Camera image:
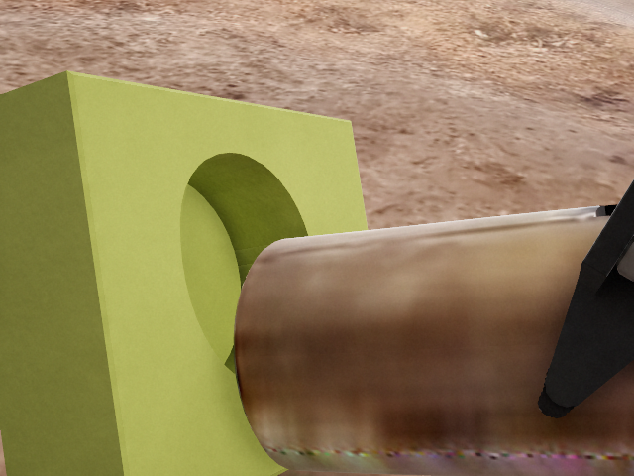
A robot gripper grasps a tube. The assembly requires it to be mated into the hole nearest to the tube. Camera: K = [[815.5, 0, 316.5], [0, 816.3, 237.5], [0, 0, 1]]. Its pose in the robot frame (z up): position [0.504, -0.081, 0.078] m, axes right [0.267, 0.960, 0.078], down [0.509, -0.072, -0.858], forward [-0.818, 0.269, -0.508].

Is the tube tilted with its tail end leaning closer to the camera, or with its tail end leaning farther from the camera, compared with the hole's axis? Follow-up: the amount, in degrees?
2 deg farther
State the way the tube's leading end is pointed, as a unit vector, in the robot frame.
[-0.58, -0.72, -0.39]
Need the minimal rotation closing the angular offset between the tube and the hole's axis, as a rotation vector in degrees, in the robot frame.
[3, -2, 0]
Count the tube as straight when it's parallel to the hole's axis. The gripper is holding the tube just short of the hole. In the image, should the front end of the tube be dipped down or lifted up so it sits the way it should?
down
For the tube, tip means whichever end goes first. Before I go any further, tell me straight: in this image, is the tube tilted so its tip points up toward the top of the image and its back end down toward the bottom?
Yes
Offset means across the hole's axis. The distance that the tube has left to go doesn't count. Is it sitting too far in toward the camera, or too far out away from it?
Too far out away from it
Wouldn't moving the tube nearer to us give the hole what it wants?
Yes
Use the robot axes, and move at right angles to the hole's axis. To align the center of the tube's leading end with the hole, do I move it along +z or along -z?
+z
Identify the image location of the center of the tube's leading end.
(292, 353)
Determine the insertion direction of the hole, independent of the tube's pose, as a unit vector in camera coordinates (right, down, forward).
[-0.85, 0.15, 0.50]
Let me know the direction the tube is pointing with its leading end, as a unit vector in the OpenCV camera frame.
[-0.87, 0.09, 0.48]
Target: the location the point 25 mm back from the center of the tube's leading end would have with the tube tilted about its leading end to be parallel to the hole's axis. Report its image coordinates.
(370, 346)
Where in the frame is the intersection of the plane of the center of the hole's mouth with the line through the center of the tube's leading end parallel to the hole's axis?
(278, 354)
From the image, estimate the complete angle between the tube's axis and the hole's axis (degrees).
4
